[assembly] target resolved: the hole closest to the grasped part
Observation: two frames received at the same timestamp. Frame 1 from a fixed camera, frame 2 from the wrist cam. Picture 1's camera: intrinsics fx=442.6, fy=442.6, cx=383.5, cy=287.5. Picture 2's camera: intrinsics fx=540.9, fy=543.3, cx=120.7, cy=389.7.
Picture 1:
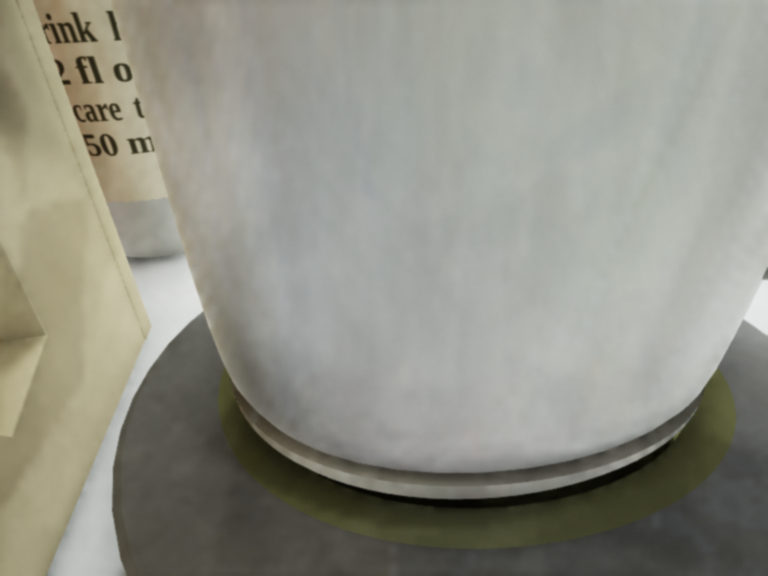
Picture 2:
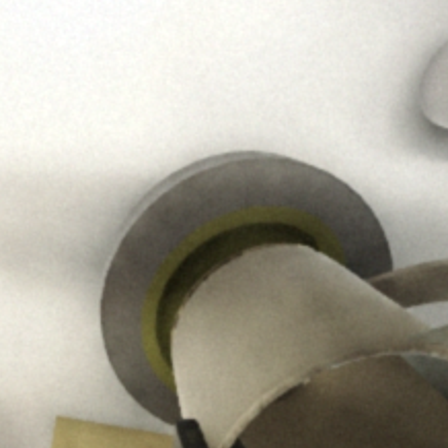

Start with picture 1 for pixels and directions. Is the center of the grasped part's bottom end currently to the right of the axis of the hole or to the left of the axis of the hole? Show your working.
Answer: Leading end at [452, 331], hole at [458, 350]
Gap along the axis ≈ 9.2 mm
Pushed straight in, it lands at [450, 368]
Its miss has a component of 6.7 px to the left
Scale that way ≈ 4.83 px/mm
Offset = 6.7 / 4.83 = 1.4 mm
Answer: Left

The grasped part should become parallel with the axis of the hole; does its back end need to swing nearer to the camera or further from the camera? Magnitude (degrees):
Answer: Further, 1°

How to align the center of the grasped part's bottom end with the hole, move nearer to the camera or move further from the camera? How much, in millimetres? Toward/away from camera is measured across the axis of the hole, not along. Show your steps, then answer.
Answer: Picture 1: leading end at [452, 331], hole at [458, 350]
Picture 2: leading end at [259, 333], hole at [246, 316]
Let g be the gap along the axis, d the offset away from picture 1's camera, and s the offset to the right in picture 1
s ≈ -1.4 mm
In picture 1 it looks 3.5 mm out along the axis: 0.79 g + 0.61 d + 0.01 s = 3.5
In picture 2 it looks 9.6 mm out along the axis: 0.44 g - 0.84 d - 0.31 s = 9.6
Solving: g = 9.2 mm, d = -6.1 mm
Answer: Further, 6.1 mm

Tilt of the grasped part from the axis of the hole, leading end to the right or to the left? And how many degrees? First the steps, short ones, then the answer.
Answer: Leading end at [452, 331]
50 mm back along its center line: [456, 35]
If it were straight, that would be at [462, 35]
The difference has a component of 5.6 px to the left
At about 7.41 px/mm, that's 5.6 / 7.41 = 0.8 mm
Its back end leans asin(0.8 / 50) = 1° that way, so its leading end points to the right
Answer: Right, 1°
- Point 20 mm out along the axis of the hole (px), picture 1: [462, 267]
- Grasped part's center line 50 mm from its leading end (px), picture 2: [295, 390]
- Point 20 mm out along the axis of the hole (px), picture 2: [257, 333]
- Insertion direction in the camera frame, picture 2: [-0.03, -0.49, 0.87]
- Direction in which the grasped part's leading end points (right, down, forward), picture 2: [-0.04, -0.51, 0.86]
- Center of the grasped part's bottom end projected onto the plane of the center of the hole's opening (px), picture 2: [254, 325]
